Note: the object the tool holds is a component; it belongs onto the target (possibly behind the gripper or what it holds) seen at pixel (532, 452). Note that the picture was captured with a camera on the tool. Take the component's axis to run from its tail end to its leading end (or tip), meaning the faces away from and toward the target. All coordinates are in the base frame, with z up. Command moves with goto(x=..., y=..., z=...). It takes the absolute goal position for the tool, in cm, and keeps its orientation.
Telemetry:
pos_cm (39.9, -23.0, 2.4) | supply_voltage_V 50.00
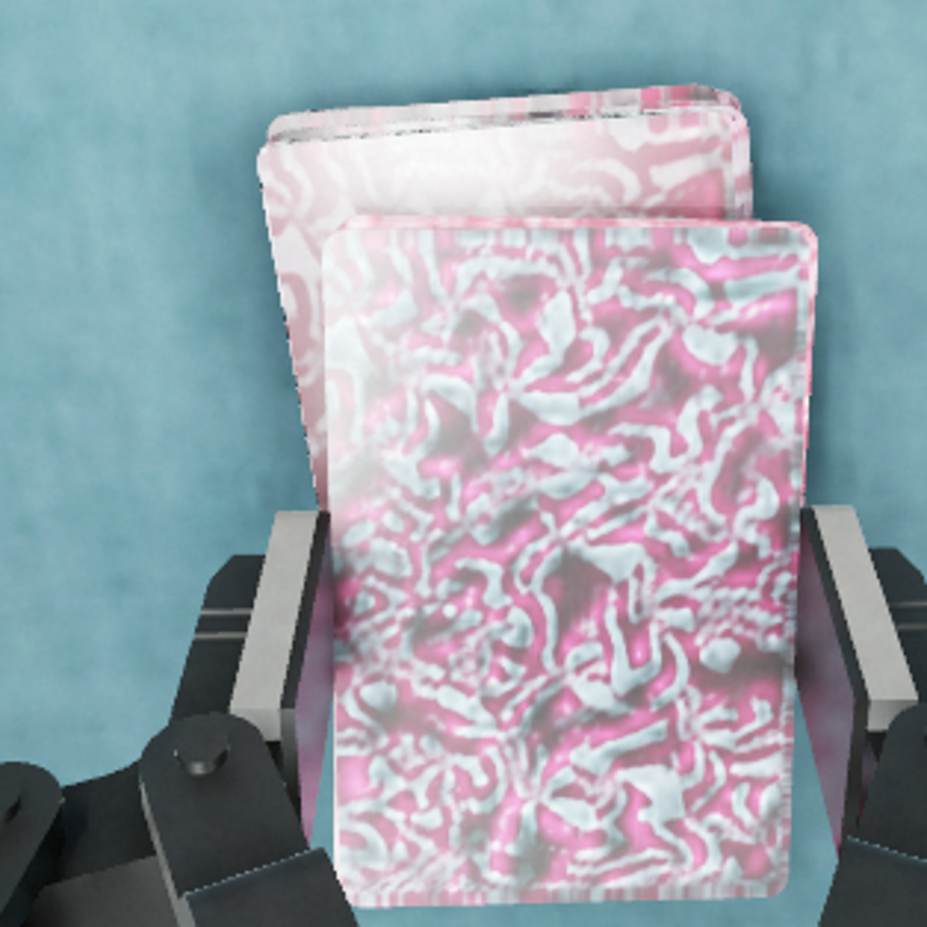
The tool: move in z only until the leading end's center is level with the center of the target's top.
goto(x=39.9, y=-23.0, z=1.2)
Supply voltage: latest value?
50.00 V
